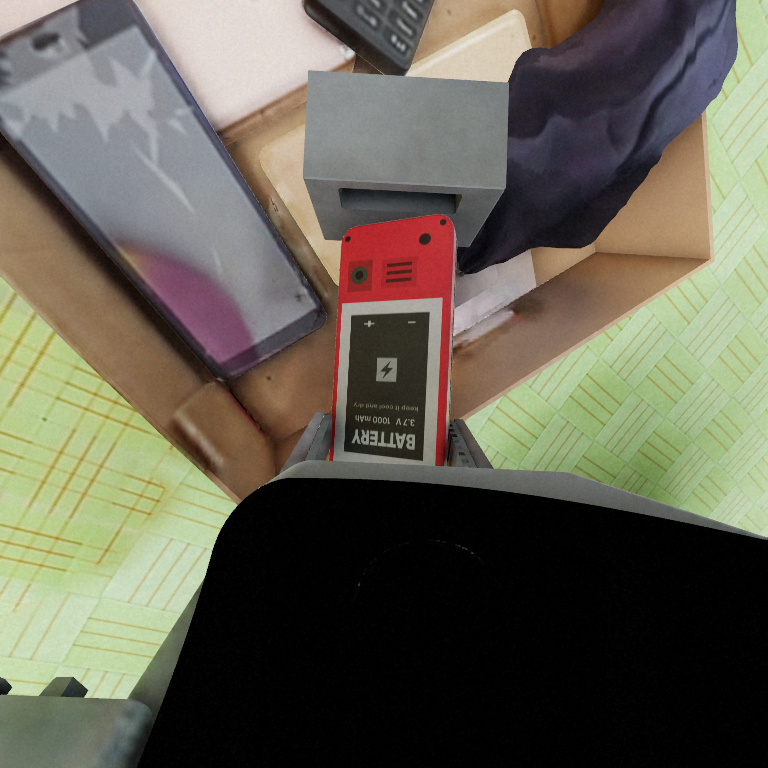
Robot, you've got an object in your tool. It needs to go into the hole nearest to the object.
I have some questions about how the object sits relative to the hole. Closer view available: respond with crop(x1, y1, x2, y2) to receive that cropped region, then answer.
crop(230, 120, 640, 530)
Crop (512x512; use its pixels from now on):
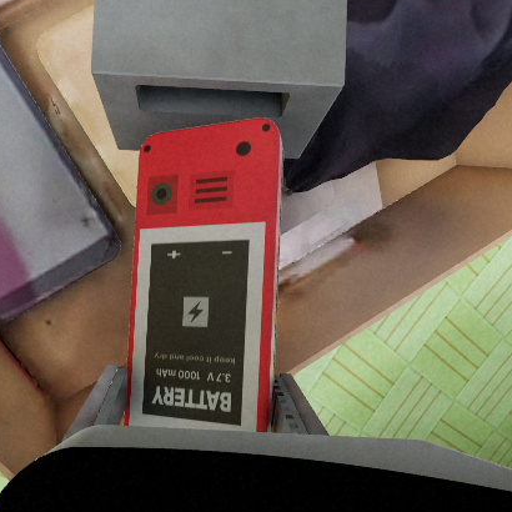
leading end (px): (210, 133)
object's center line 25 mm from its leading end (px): (206, 209)
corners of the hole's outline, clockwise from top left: (134, 84), (291, 93), (280, 118), (139, 110)
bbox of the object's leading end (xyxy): [146, 113, 276, 150]
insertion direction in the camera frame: [0.04, -1.00, 0.03]
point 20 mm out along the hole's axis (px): (209, 164)
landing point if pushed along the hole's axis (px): (211, 110)
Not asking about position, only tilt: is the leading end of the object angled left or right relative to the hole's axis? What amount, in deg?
right, 1°
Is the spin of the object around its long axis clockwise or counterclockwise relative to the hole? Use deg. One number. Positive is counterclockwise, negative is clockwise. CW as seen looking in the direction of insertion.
21
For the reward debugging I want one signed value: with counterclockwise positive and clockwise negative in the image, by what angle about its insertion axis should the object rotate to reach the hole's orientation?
-21°
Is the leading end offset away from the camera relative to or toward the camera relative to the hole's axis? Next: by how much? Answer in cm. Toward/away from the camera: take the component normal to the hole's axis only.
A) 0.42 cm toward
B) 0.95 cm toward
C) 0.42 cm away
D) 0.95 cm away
C
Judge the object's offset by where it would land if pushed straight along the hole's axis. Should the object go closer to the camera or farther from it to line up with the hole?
Closer
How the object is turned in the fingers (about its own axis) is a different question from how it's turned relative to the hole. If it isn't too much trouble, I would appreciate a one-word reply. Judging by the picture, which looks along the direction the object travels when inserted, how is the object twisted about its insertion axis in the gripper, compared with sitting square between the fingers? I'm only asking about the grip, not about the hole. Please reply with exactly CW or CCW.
CCW
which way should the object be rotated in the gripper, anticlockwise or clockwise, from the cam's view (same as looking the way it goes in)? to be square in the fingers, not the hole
clockwise
